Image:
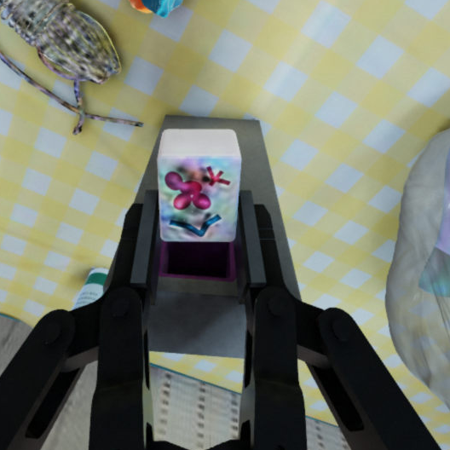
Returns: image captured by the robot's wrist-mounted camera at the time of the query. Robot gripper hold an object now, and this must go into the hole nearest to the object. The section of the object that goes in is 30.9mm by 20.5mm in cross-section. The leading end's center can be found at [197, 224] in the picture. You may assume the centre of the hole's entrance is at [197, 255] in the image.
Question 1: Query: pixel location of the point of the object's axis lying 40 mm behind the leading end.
[201, 146]
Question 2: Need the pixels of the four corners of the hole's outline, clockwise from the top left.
[167, 234], [229, 239], [230, 278], [160, 273]
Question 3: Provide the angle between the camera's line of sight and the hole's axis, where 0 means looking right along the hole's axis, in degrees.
38°
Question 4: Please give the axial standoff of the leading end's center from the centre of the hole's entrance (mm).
24.3 mm
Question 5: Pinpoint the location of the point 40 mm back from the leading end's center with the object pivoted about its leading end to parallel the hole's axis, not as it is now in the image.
[201, 147]
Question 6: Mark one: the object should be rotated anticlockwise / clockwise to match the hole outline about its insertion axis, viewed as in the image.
clockwise
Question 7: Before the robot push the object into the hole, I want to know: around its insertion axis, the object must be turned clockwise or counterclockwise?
Clockwise
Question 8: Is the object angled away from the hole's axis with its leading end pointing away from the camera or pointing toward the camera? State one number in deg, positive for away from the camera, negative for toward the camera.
0
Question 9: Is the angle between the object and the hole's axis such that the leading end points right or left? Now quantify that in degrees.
0°
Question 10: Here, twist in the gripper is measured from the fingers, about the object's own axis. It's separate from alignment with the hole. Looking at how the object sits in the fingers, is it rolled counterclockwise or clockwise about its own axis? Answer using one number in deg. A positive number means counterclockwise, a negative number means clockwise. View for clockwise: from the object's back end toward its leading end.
0
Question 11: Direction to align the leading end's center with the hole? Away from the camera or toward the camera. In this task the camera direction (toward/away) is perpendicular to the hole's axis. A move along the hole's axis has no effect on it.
away
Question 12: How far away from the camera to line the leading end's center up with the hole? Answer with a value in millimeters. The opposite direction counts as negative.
3.6
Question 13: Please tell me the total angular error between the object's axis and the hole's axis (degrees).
0°
